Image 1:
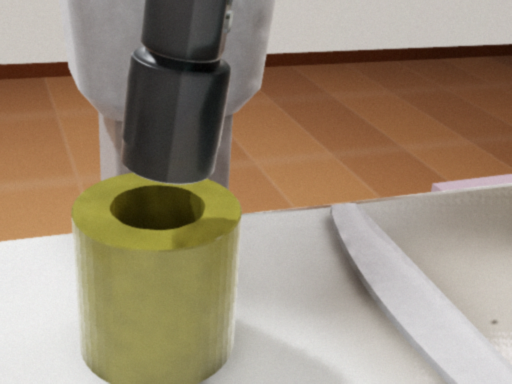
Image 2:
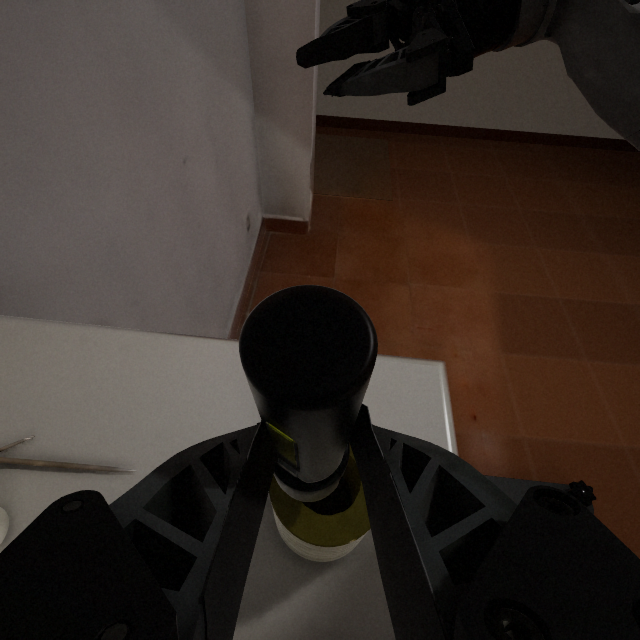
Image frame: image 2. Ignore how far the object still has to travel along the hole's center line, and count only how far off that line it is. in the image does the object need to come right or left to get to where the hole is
right
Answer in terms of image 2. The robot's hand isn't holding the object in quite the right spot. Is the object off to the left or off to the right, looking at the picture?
It's off to the left.
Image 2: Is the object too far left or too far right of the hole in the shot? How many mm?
Left, 9.7 mm
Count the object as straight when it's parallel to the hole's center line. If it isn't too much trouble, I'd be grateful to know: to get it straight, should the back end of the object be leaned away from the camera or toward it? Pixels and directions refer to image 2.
Away
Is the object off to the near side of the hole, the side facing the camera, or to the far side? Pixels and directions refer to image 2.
near
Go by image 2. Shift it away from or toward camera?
Away
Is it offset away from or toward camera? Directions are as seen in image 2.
Toward
